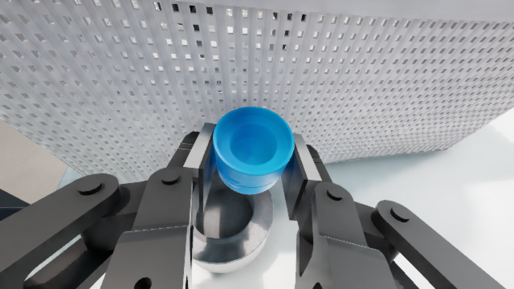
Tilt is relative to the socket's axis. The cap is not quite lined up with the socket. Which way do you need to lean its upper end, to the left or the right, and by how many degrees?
To the left, 2°

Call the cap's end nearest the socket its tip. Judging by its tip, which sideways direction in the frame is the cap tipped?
Left

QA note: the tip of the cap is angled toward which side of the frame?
Left

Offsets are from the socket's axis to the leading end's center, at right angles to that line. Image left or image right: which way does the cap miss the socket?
Image right

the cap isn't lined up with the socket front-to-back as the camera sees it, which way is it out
back, away from the camera

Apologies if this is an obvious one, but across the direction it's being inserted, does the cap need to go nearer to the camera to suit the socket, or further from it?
nearer

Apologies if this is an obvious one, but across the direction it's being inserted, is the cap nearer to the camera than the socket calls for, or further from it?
further

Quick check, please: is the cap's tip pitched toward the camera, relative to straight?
No

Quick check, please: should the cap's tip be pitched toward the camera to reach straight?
Yes
